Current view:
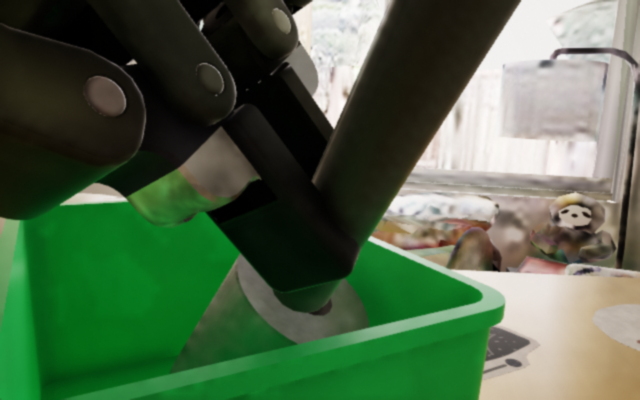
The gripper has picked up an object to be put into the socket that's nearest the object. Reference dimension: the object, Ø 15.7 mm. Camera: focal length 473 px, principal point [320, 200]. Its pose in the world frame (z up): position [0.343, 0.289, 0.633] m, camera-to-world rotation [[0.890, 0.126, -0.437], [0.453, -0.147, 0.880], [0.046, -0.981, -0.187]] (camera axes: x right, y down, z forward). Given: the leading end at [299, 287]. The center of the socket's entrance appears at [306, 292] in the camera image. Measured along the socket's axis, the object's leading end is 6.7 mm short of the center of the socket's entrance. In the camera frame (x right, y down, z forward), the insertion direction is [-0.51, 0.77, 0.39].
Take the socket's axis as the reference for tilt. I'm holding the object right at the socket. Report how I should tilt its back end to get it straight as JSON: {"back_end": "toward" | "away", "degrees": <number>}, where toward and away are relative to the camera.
{"back_end": "away", "degrees": 22}
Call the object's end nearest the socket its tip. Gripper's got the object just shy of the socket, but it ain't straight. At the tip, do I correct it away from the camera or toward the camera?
Toward
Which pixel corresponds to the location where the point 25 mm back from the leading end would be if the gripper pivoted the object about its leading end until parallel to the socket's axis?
[352, 211]
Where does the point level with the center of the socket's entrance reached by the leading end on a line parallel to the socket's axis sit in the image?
[287, 305]
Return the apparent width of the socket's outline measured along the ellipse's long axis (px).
60 px
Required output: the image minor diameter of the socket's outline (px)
33 px
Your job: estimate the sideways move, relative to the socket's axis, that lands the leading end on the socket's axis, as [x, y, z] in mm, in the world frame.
[-0.1, 10.3, 0.0]
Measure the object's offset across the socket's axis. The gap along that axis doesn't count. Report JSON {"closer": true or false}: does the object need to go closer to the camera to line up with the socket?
{"closer": false}
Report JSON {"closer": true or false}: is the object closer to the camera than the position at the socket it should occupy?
{"closer": true}
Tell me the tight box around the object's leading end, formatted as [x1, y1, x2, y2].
[269, 260, 328, 315]
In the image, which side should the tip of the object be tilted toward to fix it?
Left
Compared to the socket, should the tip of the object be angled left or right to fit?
Left.
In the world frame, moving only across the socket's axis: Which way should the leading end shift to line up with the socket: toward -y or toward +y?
+y
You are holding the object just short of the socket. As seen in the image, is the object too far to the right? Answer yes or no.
No
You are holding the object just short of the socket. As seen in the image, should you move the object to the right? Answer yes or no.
Yes
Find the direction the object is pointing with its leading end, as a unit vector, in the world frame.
[-0.50, 0.38, -0.78]
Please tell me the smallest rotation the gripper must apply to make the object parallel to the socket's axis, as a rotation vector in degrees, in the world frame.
[-19, -1, 12]
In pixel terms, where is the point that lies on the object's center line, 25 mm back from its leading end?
[331, 227]
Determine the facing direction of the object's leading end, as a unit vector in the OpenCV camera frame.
[-0.31, 0.65, 0.70]
